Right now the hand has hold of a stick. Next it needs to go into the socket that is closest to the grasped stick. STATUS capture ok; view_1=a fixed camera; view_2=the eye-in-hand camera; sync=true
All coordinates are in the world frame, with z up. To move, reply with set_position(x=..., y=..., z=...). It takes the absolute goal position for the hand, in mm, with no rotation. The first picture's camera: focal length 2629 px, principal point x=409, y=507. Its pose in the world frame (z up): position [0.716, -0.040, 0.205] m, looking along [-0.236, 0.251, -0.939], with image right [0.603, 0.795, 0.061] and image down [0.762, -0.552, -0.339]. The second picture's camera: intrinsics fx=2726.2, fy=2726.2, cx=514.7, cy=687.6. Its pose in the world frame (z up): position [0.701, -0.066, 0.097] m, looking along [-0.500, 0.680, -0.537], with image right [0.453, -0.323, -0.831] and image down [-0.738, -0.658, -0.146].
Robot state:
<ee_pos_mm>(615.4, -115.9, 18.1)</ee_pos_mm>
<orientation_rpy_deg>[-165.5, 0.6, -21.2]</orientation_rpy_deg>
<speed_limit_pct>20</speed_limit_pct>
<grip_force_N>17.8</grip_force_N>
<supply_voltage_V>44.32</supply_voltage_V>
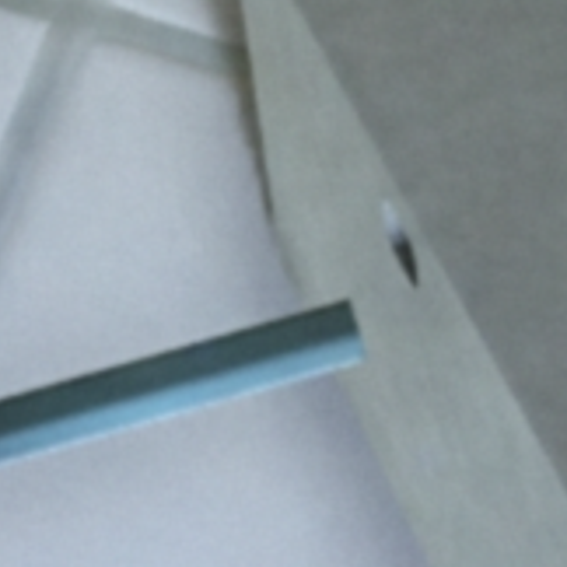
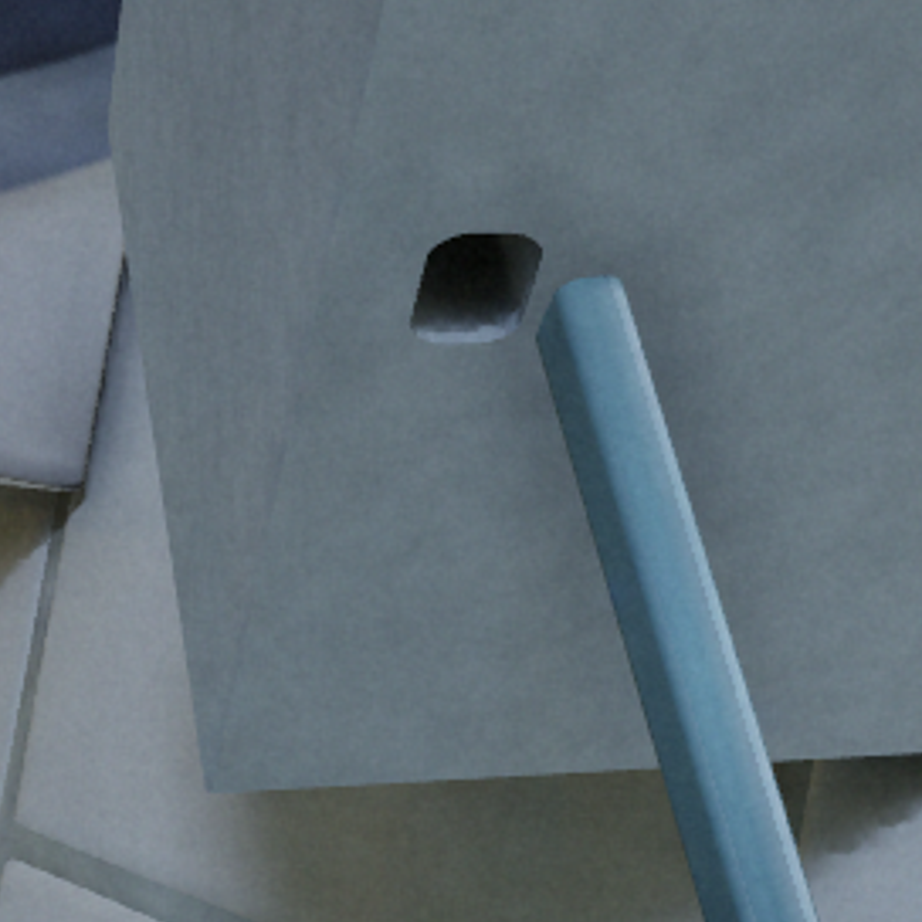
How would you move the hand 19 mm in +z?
set_position(x=615.4, y=-115.9, z=37.1)
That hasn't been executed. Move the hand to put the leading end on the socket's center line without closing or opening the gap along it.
set_position(x=610.9, y=-114.6, z=18.5)
